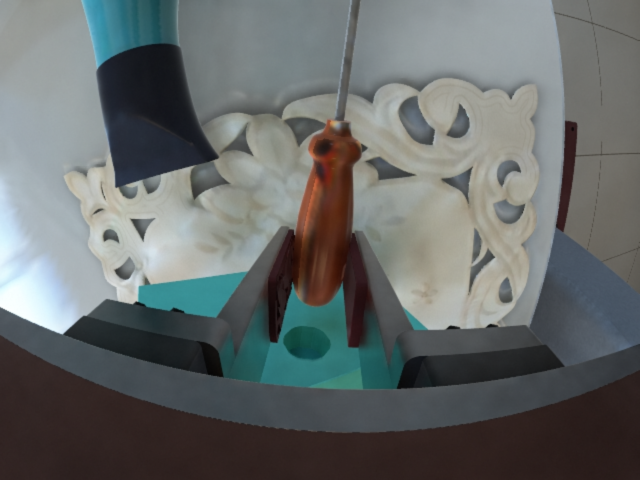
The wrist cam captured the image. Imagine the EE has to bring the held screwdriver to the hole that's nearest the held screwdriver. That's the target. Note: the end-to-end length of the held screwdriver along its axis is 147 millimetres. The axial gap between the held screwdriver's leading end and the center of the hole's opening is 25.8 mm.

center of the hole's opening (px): (307, 341)
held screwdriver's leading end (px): (314, 298)
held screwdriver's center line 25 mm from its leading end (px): (321, 247)
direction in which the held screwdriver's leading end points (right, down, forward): [-0.12, 0.86, 0.50]
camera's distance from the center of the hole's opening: 13.7 cm
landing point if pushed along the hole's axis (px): (307, 341)

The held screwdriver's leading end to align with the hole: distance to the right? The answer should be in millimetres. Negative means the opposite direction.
0

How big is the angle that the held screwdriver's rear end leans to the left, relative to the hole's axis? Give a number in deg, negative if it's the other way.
1

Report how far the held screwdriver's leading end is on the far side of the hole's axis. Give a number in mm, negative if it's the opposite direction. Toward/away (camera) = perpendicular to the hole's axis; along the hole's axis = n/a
0

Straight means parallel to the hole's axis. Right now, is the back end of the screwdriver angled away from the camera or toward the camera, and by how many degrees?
Toward the camera, 4 degrees

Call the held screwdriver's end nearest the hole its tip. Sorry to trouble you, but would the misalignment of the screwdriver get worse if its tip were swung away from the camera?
Yes
